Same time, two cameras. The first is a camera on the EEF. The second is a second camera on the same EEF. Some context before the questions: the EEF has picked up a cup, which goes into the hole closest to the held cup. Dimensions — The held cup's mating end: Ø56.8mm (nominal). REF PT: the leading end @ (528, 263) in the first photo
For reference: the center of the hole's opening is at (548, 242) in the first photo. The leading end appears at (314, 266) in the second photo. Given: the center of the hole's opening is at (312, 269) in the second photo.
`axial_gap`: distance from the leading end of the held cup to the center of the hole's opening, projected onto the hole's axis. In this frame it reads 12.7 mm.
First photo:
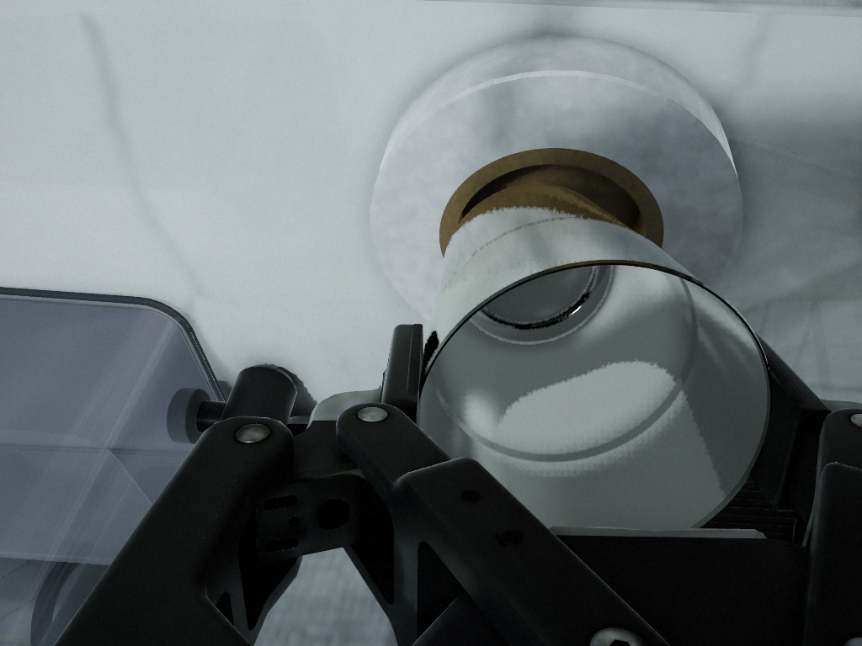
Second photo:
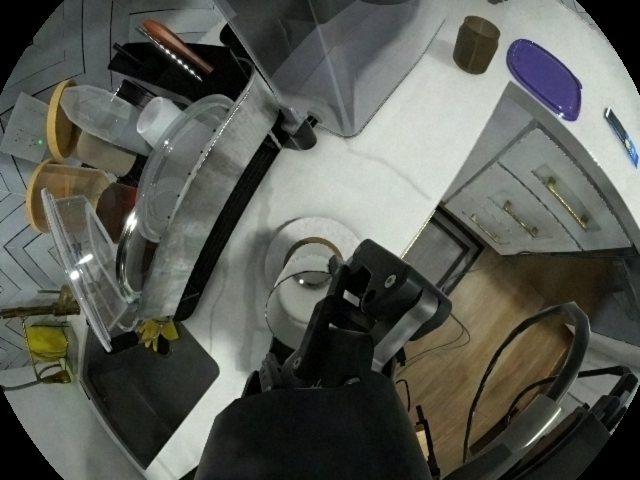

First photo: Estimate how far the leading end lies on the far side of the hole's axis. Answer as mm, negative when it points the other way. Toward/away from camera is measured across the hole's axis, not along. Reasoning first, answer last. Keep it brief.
The first photo: leading end at (528, 263), hole at (548, 242)
The second photo: leading end at (314, 266), hole at (312, 269)
Let g be the gap along the axis, d the offset away from the first photo's camera, and s the offset to the right in the first photo
s ≈ -6.0 mm
In the first photo it looks 6.8 mm out along the axis: 0.64 g + 0.77 d + 0.01 s = 6.8
In the second photo it looks -3.2 mm across the axis (down is positive): -0.7 d + 0.72 s = -3.2
Solving: g = 12.6 mm, d = -1.6 mm
Answer: -1.6
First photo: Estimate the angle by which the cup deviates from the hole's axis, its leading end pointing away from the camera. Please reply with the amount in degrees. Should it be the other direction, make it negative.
23
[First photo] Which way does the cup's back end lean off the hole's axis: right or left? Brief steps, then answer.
Leading end at (528, 263)
50 mm back along its center line: (552, 325)
If it were straight, that would be at (522, 386)
The difference has a component of 27.9 px right
At about 3.88 px/mm, that's 27.9 / 3.88 = 7.2 mm
Its back end leans asin(7.2 / 50) = 8° that way, so its leading end points left
Answer: right
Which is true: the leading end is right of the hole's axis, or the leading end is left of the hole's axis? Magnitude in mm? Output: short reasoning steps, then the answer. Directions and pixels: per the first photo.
Leading end at (528, 263), hole at (548, 242)
Gap along the axis ≈ 12.7 mm
Pushed straight in, it lands at (530, 238)
Its miss has a component of 18.3 px left
Scale that way ≈ 3.08 px/mm
Offset = 18.3 / 3.08 = 5.9 mm
Answer: left, 5.9 mm
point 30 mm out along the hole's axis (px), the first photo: (546, 306)
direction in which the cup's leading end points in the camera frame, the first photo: [0.00, -0.39, 0.92]
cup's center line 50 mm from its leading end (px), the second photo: (314, 287)
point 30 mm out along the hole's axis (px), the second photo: (305, 270)
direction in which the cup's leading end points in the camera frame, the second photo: [-0.03, -0.26, 0.96]
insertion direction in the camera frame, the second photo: [0.22, 0.08, 0.97]
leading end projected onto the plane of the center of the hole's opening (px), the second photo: (317, 265)
